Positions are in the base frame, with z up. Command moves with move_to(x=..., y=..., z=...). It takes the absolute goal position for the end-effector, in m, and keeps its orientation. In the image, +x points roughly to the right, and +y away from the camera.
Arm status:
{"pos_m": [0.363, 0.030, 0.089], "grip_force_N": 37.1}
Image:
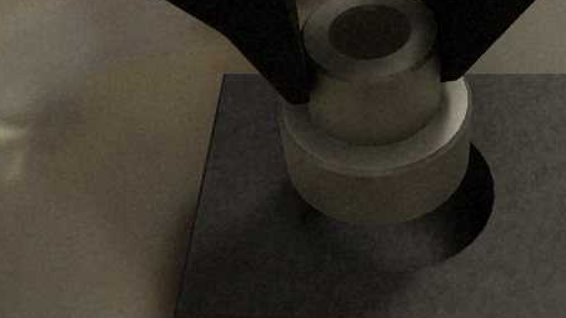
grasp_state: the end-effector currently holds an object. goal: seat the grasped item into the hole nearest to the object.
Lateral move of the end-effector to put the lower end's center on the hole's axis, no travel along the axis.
move_to(x=0.366, y=0.031, z=0.089)
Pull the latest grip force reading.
37.1 N
